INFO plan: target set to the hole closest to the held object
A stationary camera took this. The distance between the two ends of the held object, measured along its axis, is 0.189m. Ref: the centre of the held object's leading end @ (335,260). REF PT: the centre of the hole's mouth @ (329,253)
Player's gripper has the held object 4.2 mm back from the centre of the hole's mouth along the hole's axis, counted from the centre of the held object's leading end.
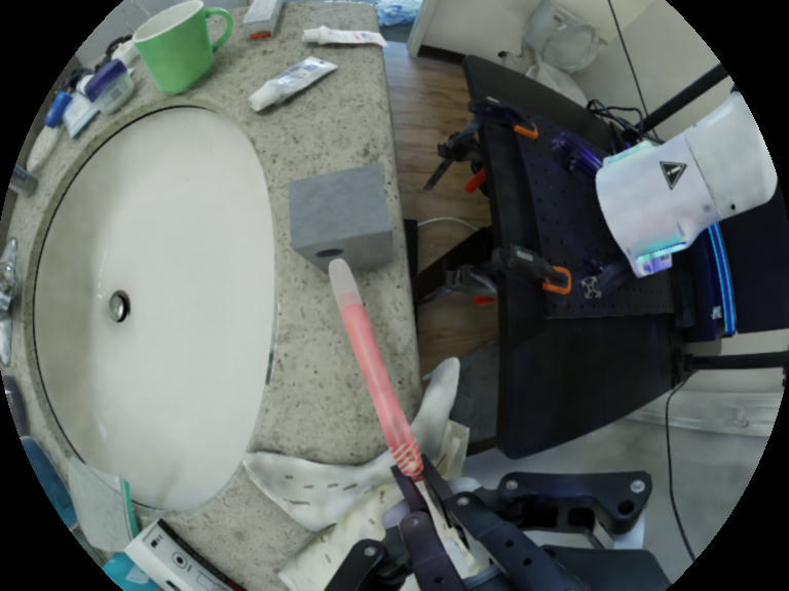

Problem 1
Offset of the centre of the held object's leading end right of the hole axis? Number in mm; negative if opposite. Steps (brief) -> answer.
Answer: Leading end at (335,260), hole at (329,253)
Gap along the axis ≈ 4.2 mm
Pushed straight in, it lands at (334,253)
Its miss has a component of 5.5 px right
Scale that way ≈ 1.91 px/mm
Offset = 5.5 / 1.91 = 2.9 mm
So: 2.9
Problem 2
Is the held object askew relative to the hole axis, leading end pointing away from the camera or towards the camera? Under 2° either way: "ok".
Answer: Away
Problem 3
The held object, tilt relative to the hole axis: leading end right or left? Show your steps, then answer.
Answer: Leading end at (335,260)
50 mm back along its center line: (367,352)
If it were straight, that would be at (350,356)
The difference has a component of 16.2 px right
At about 2.05 px/mm, that's 16.2 / 2.05 = 7.9 mm
Its rear end leans asin(7.9 / 50) = 9° that way, so its leading end points left
So: Left
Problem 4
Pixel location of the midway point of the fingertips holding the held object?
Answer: (412,473)
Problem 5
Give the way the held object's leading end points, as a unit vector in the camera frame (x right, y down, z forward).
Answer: [-0.35, -0.90, 0.27]
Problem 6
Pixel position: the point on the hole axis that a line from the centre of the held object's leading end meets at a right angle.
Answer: (330,260)
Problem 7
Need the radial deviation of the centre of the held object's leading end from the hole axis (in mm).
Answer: 3.1 mm
